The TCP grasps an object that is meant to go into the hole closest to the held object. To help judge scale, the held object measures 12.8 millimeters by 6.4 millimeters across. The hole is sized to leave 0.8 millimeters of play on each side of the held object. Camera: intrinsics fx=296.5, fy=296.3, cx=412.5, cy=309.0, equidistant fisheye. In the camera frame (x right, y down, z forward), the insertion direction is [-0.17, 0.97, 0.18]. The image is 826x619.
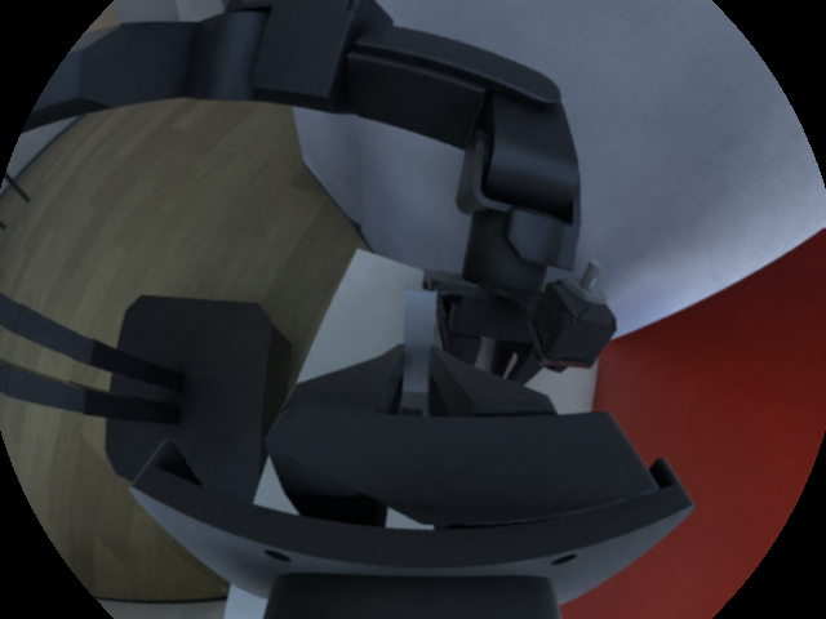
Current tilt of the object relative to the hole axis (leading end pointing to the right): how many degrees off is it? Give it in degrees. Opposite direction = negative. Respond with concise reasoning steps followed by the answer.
Leading end at (414, 387)
50 mm back along its center line: (421, 290)
If it were straight, that would be at (434, 287)
The difference has a component of 11.7 px to the left
At about 2.31 px/mm, that's 11.7 / 2.31 = 5.1 mm
Its rear end leans asin(5.1 / 50) = 6° that way, so its leading end points to the right
=> 6

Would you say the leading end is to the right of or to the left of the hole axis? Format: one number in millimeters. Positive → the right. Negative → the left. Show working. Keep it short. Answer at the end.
Leading end at (414, 387), hole at (408, 411)
Gap along the axis ≈ 16.7 mm
Pushed straight in, it lands at (408, 416)
Its miss has a component of 1.5 px to the right
Scale that way ≈ 1.93 px/mm
Offset = 1.5 / 1.93 = 0.8 mm
=> 0.8

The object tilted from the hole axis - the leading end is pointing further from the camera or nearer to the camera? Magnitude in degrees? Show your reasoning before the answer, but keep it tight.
If it were straight, the object would be seen about 65° from end-on
It's seen about 53° from end-on
Its rear end leans 65 - 53 = 12° nearer to the camera, so its leading end points further from the camera
=> Further, 12 deg

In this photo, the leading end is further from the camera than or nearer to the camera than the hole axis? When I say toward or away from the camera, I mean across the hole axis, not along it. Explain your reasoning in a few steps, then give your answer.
Leading end at (414, 387), hole at (408, 411)
Gap along the axis ≈ 16.7 mm
Pushed straight in, it lands at (408, 416)
Its miss has a component of 4.1 px nearer to the camera
Scale that way ≈ 0.96 px/mm
Offset = 4.1 / 0.96 = 4.3 mm
=> Nearer

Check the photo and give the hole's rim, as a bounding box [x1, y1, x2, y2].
[394, 406, 421, 417]

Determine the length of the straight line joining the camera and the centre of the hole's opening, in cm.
15.8 cm

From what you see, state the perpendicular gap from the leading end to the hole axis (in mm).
4.3 mm
